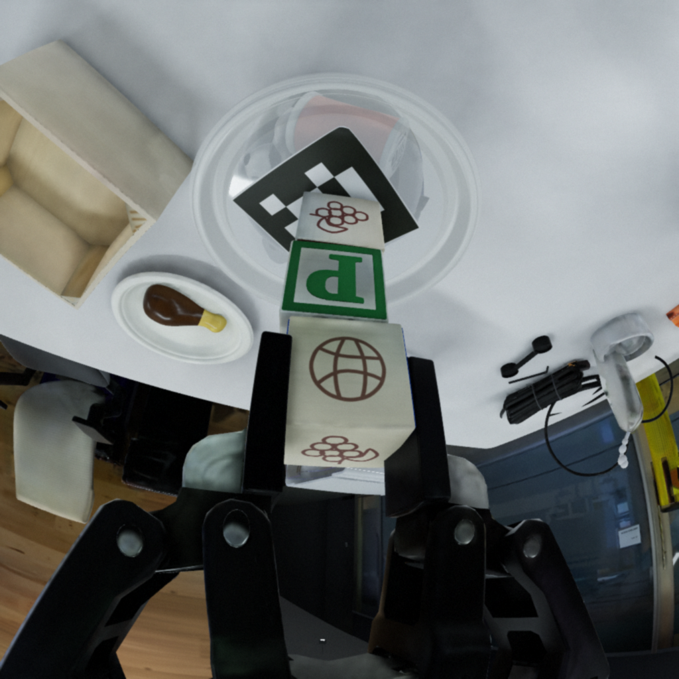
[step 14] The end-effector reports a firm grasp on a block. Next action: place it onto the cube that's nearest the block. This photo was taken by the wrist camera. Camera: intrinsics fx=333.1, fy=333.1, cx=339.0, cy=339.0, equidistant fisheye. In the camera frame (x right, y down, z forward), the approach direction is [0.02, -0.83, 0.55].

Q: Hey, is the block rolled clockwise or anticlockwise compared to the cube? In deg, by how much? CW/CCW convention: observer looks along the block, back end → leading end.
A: anticlockwise, 0.7 deg
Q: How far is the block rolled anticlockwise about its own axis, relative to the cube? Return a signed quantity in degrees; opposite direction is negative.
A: 0.7
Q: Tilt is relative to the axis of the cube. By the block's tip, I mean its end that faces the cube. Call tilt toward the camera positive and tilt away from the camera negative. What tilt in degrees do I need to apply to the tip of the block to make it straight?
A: +5.0°
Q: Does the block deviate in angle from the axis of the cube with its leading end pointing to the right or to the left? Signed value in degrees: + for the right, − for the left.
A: -1.1
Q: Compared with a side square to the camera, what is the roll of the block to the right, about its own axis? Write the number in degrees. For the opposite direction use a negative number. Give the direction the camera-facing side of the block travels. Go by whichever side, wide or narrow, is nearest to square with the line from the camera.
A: 6.7
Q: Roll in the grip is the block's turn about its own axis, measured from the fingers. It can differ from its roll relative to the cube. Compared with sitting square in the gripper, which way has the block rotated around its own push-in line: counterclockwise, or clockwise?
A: It has rotated counterclockwise, by 7.9 degrees.
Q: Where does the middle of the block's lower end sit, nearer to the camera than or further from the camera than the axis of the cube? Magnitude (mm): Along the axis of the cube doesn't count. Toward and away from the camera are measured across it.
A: nearer, 1.8 mm
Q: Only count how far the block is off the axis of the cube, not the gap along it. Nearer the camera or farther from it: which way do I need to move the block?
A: Farther from it.
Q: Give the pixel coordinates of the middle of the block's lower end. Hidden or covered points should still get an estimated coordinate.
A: (340, 352)
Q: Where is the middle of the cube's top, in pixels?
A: (329, 345)
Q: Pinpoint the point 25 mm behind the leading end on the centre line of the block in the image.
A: (340, 433)
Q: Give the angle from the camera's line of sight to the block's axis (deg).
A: 53.9 deg
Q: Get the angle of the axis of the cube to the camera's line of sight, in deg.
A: 57.8 deg
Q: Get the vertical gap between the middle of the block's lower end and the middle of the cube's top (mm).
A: 3.3 mm
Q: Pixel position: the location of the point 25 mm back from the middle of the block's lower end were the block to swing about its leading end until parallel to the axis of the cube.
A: (338, 436)
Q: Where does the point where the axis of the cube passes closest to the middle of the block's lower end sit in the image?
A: (328, 355)
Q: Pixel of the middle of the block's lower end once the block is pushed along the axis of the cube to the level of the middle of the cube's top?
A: (340, 343)
